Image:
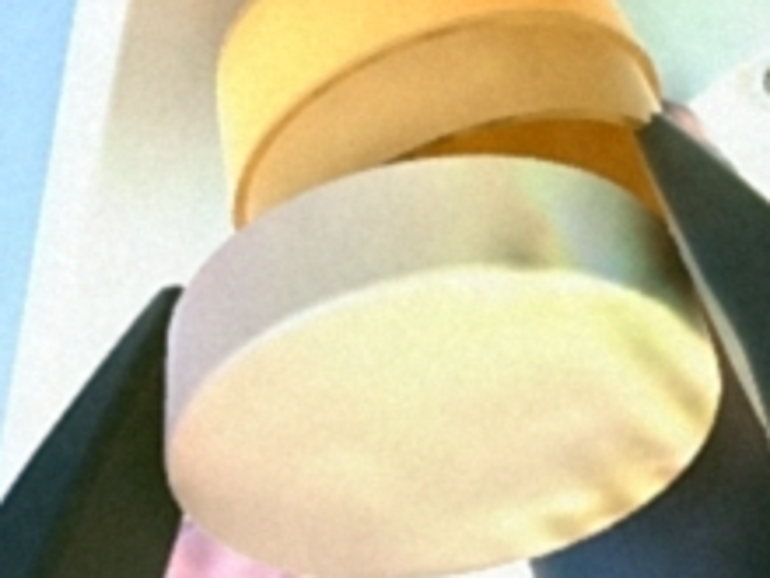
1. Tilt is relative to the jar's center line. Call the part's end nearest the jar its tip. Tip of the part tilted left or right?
Right
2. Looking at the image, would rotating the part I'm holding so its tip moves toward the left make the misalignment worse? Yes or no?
No
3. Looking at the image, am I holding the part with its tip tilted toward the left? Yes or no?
No
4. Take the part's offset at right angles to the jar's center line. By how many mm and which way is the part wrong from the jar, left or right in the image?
11 mm left
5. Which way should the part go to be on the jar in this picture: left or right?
right
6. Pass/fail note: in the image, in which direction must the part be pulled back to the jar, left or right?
Right
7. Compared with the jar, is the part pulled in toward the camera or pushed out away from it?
Pulled in
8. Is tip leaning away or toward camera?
away
